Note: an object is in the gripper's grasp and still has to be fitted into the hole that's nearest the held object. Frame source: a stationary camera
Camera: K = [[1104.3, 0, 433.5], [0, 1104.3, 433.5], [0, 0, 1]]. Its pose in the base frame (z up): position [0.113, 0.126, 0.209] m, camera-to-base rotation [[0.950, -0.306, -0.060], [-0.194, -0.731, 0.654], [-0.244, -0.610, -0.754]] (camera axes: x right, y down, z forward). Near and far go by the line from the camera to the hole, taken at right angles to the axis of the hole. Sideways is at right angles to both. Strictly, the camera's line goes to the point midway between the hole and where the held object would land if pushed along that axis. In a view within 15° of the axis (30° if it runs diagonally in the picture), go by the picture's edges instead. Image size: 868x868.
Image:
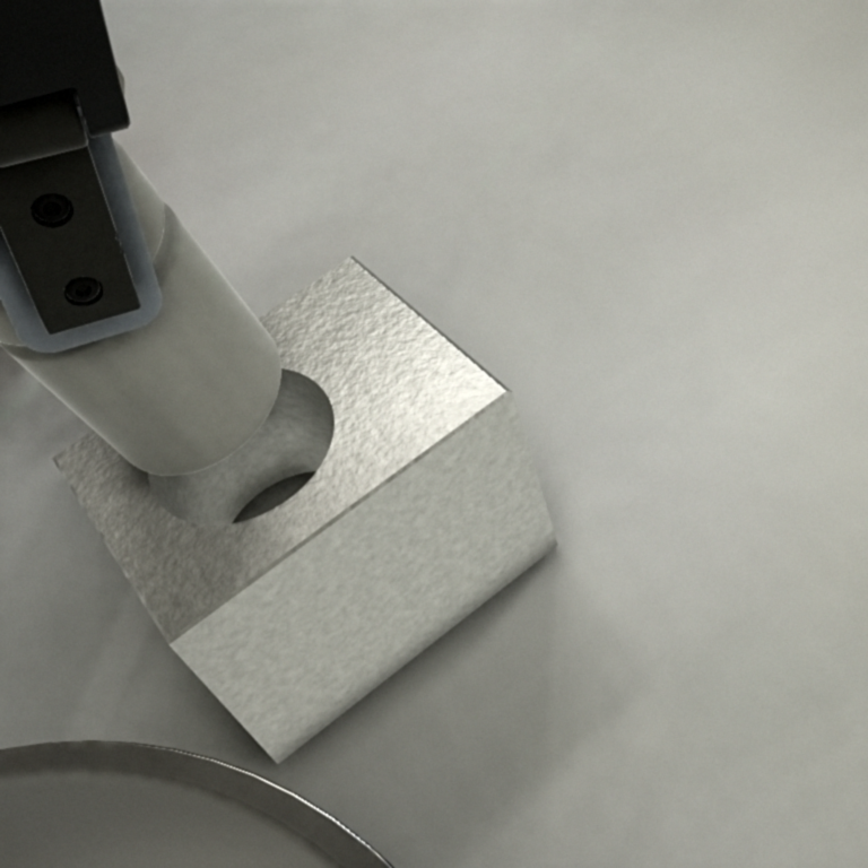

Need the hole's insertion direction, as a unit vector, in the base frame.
[0.00, 0.00, -1.00]

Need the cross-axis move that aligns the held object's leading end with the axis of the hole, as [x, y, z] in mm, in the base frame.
[5.3, -10.1, 0.0]

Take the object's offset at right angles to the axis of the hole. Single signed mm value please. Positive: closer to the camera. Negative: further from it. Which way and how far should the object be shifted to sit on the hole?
11.2

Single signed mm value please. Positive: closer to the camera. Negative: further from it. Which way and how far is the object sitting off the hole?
-11.2

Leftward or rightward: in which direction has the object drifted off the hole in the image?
Leftward

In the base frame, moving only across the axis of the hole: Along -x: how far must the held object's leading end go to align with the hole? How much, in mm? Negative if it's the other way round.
-5.3

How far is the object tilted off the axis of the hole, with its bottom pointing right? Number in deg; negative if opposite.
8

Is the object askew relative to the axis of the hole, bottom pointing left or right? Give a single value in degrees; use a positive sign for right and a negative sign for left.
8

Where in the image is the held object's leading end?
(203, 400)

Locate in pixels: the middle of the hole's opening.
(240, 442)

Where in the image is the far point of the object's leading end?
(172, 351)

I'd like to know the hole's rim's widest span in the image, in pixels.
199 px

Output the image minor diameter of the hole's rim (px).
140 px

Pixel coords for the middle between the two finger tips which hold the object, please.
(61, 257)

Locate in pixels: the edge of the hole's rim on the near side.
(280, 505)

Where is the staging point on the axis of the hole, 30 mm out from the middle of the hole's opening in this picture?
(175, 338)

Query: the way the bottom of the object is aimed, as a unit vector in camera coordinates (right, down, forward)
[0.36, 0.53, 0.77]

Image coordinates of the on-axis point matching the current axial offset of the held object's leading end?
(232, 429)

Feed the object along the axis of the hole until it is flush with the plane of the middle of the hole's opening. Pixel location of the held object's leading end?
(211, 413)

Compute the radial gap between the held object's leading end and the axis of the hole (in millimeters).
11.4 mm
